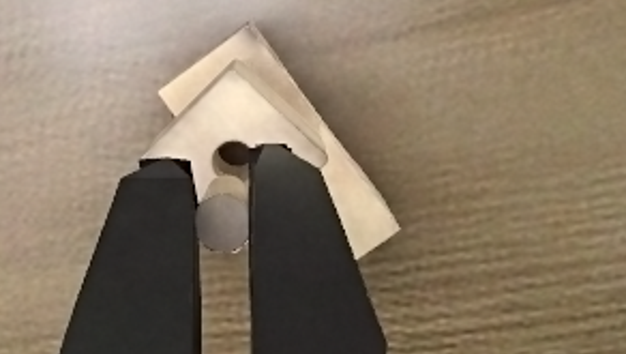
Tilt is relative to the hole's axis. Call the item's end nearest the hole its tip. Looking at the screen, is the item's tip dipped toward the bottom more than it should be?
Yes

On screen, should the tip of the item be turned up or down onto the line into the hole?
up

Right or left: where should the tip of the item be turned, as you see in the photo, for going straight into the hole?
right

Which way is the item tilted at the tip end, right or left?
Left

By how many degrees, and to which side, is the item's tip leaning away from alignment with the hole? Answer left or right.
2 degrees, left

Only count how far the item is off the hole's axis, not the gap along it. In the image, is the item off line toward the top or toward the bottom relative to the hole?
Toward the bottom

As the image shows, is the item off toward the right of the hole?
No

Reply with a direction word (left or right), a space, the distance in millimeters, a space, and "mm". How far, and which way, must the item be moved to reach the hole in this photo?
right 1.3 mm

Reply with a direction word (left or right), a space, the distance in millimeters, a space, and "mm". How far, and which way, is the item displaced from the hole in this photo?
left 1.3 mm
